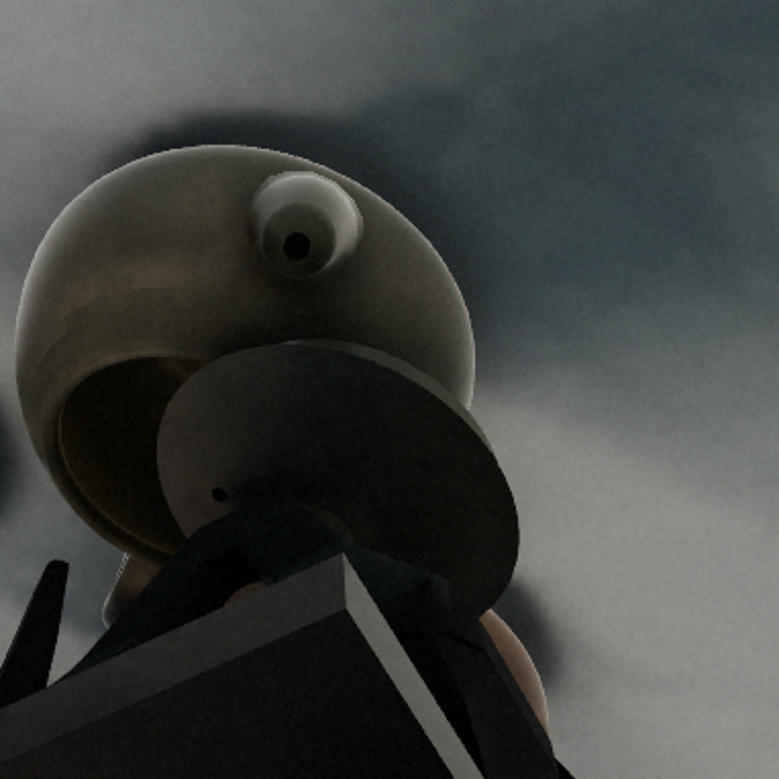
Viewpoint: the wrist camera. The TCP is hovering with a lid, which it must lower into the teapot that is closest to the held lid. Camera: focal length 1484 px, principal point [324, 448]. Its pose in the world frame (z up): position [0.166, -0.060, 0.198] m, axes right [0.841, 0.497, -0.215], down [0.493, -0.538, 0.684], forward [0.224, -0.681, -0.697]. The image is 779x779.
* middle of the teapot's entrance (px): [199, 475]
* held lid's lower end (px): [351, 468]
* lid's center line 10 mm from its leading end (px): [327, 512]
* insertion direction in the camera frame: [0.22, -0.68, 0.70]
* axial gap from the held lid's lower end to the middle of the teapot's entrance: 5.9 mm
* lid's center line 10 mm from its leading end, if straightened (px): [336, 518]
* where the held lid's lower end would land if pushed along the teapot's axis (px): [359, 440]
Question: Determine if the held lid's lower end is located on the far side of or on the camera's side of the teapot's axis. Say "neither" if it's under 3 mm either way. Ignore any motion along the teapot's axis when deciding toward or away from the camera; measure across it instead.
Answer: camera's side
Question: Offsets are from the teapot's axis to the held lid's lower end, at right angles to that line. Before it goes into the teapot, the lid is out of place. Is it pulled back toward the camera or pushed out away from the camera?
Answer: Pulled back
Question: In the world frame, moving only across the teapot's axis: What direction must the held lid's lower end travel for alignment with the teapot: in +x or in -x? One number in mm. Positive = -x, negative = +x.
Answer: 15.0
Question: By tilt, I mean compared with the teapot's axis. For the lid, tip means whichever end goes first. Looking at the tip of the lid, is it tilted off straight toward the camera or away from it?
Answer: Away
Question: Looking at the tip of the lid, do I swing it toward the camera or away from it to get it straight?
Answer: Toward
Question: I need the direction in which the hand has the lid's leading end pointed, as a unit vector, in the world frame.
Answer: [0.15, 0.00, -0.99]
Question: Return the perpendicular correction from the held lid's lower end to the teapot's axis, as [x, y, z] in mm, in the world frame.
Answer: [-15.0, -23.7, 0.0]
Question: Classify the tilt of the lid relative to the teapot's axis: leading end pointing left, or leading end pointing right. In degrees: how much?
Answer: right, 8.1°
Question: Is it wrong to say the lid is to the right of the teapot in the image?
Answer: No
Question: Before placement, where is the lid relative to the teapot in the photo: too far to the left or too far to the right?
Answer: It's too far to the right.
